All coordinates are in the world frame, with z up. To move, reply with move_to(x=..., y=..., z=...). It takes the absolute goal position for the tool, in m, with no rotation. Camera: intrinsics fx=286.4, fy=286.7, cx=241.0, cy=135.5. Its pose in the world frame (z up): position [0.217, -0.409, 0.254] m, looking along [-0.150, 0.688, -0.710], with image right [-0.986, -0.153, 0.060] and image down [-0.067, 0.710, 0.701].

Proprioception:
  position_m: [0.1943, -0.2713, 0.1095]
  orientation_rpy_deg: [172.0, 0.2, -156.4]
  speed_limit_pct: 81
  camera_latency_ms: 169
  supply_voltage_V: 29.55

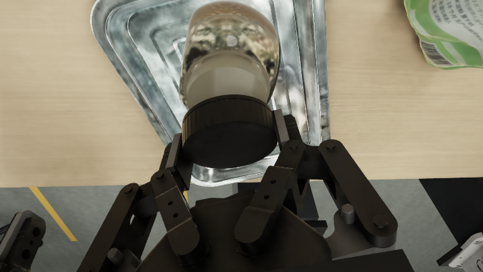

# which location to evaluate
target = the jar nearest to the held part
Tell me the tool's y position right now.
-0.2713
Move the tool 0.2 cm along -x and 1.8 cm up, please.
move_to(x=0.1923, y=-0.2713, z=0.1275)
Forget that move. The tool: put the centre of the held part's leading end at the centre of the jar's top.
move_to(x=0.1962, y=-0.2835, z=0.1013)
